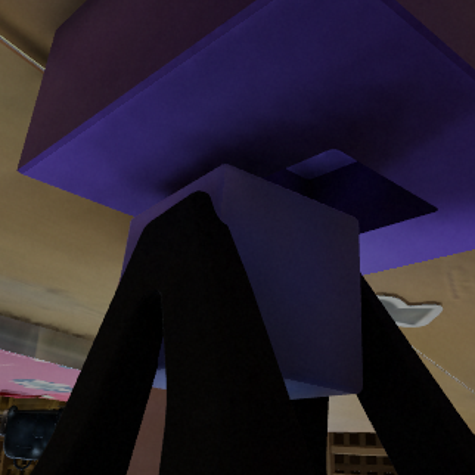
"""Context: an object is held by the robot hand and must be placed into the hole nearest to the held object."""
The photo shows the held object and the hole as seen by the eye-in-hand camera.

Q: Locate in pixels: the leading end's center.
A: (240, 216)
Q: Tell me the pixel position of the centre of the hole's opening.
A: (319, 206)
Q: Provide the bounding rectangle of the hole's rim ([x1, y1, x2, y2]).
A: [202, 147, 441, 248]
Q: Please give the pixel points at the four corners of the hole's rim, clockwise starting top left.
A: (202, 203), (334, 147), (441, 210), (308, 248)
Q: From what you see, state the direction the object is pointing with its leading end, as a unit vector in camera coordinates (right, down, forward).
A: [0.09, -0.86, 0.50]
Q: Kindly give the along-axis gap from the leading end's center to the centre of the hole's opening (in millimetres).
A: 5.0 mm
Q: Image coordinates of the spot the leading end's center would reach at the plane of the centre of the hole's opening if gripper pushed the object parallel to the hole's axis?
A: (242, 190)
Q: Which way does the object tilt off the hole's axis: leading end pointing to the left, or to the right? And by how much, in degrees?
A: Right, 1°
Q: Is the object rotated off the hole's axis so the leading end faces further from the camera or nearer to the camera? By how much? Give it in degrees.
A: 0°
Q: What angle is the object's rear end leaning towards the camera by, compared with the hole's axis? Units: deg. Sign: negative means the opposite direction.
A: 0
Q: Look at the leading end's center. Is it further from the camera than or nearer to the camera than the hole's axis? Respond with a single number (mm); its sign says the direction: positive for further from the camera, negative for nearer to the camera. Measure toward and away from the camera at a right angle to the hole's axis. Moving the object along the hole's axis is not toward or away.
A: -5.6
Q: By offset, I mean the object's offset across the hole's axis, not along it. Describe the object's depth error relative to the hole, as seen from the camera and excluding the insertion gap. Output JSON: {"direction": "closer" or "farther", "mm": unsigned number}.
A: {"direction": "closer", "mm": 5.6}
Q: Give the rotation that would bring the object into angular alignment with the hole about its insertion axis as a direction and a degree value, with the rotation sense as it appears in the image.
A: clockwise 6 deg
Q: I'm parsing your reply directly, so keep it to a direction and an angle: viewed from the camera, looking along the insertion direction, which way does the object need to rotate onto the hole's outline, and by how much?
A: clockwise 6°
